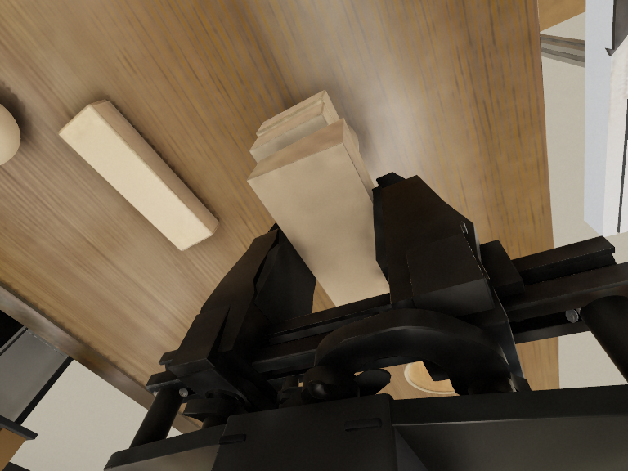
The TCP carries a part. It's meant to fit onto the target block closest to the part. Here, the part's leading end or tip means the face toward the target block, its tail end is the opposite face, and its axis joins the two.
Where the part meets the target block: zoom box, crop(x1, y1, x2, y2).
crop(230, 0, 590, 360)
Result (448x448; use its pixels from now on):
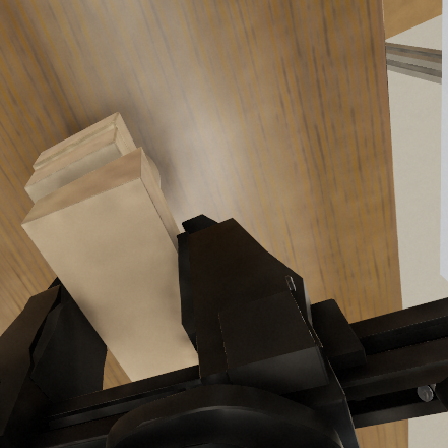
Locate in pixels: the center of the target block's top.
(118, 251)
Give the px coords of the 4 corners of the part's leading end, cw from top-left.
(37, 199), (141, 145), (228, 334), (141, 360)
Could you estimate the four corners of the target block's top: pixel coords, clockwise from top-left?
(21, 188), (114, 136), (201, 306), (121, 333)
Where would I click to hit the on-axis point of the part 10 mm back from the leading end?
(140, 294)
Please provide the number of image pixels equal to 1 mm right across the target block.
3.2
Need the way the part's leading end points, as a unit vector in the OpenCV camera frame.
[0.11, -0.58, 0.81]
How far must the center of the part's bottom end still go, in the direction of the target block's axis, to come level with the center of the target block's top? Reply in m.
0.0156 m
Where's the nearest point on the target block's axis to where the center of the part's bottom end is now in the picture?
(113, 279)
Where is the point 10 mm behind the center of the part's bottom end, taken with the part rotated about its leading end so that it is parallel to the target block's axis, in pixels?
(140, 294)
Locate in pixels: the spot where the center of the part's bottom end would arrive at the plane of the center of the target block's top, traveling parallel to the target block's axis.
(143, 245)
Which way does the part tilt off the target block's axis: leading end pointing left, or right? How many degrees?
0 deg
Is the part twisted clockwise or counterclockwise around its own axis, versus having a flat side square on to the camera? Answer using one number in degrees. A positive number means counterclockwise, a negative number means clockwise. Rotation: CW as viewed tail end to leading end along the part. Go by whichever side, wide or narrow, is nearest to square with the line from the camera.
+28
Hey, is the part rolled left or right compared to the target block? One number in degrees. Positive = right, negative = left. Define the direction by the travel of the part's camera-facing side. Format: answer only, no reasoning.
+1
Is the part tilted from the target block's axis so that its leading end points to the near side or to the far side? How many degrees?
Far side, 1 deg
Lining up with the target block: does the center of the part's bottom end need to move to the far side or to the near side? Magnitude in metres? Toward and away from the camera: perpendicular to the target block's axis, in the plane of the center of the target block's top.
Far side, 0.0033 m
